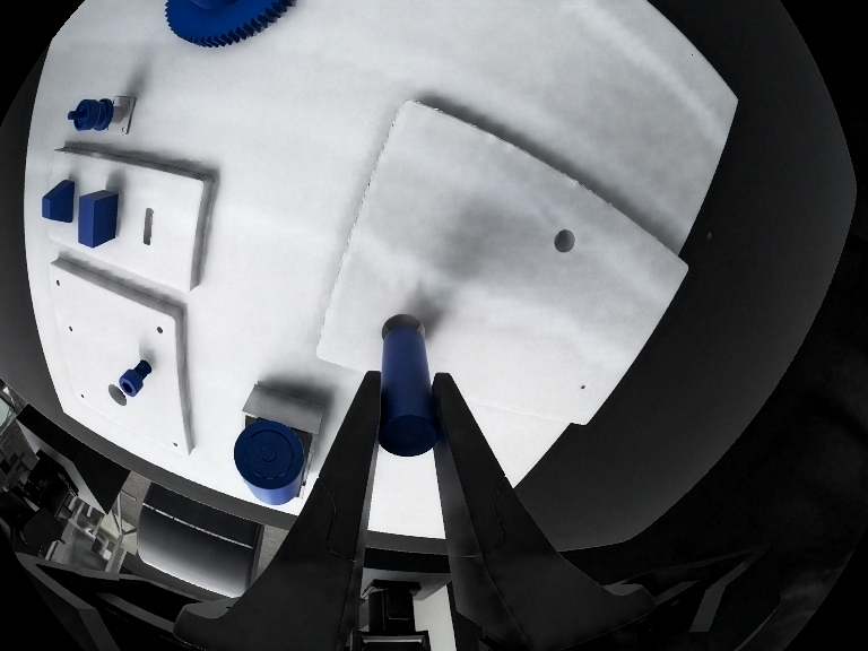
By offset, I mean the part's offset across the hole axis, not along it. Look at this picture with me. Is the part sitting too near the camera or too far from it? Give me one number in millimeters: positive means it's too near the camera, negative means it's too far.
-2.1 mm
